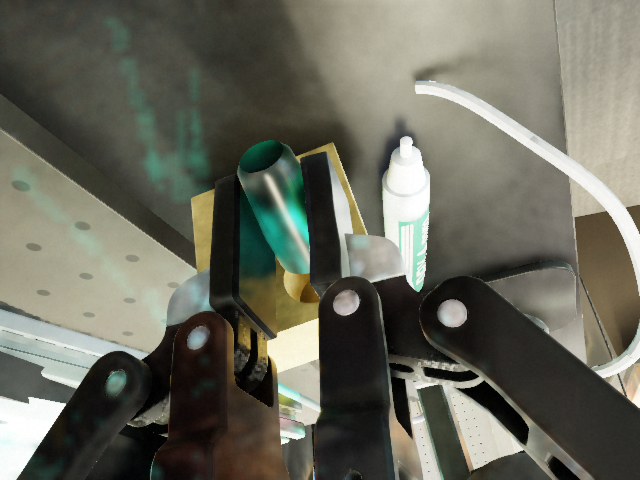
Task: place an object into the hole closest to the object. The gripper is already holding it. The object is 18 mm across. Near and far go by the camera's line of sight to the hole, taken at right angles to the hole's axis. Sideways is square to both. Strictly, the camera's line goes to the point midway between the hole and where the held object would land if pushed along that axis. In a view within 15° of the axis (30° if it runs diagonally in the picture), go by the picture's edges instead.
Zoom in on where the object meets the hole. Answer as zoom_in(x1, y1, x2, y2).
zoom_in(220, 120, 430, 330)
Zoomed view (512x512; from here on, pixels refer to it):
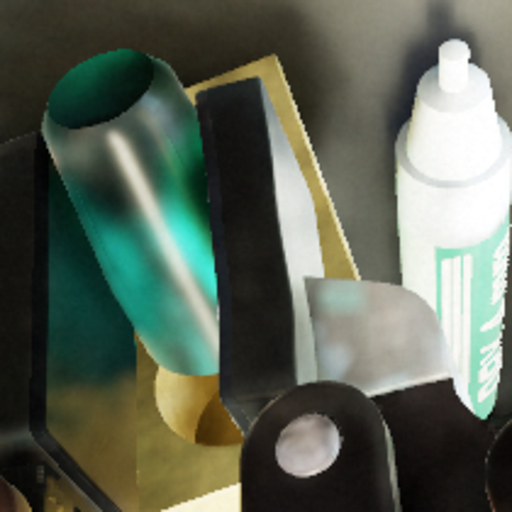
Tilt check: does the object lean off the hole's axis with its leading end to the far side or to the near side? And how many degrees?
near side, 7°
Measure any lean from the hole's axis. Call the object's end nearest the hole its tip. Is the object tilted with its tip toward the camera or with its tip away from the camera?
It's tilted 7° with its tip toward the camera.
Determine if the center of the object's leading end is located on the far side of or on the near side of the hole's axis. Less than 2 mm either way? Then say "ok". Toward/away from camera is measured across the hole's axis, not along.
ok
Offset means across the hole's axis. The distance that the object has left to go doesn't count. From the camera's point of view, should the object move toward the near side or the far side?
Toward the near side.
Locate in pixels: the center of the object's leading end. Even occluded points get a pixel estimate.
(215, 313)
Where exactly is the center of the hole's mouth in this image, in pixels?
(231, 374)
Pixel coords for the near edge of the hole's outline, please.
(266, 434)
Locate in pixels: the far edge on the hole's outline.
(199, 319)
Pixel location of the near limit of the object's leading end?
(244, 362)
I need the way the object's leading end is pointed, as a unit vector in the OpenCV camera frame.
[0.33, 0.63, 0.70]
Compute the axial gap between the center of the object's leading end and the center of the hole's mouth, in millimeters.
10.0 mm
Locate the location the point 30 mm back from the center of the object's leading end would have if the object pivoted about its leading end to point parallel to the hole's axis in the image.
(118, 145)
